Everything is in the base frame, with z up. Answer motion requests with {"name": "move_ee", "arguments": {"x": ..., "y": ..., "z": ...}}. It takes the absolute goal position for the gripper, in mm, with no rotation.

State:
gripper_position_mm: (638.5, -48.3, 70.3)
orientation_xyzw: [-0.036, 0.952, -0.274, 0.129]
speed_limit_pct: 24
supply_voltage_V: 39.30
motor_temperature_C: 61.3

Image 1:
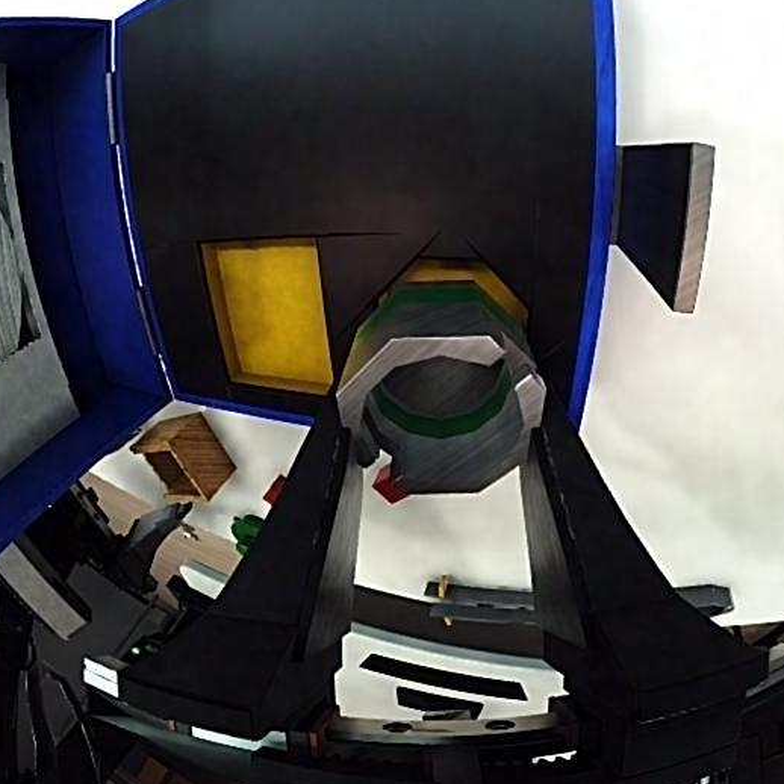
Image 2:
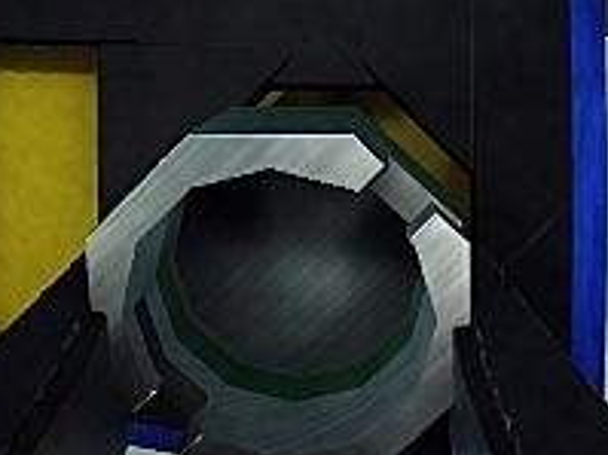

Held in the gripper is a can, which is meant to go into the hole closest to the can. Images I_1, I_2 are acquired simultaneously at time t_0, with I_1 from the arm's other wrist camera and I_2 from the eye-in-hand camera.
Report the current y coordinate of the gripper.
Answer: -48.3 mm
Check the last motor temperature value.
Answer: 61.3 C
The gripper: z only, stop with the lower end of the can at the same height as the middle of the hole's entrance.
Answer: {"name": "move_ee", "arguments": {"x": 638.5, "y": -48.3, "z": 58.5}}
